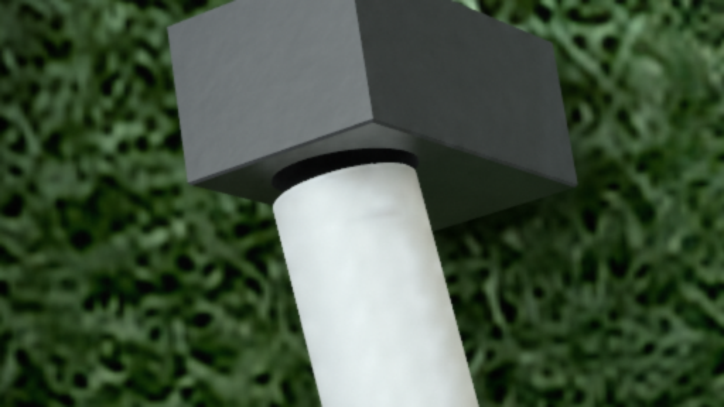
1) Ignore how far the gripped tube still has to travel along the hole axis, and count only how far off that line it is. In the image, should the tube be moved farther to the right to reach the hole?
Yes

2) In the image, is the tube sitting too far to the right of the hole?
No

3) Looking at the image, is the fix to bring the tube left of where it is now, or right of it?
The fix is to bring it right.

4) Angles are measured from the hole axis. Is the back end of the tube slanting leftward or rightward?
It slants rightward.

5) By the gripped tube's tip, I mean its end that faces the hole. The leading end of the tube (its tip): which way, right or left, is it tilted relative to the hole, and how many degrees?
Left, 6°

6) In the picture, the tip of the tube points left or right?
left

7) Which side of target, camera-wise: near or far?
Near.

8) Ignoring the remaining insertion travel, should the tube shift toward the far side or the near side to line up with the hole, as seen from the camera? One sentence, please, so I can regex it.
It should shift toward the far side.
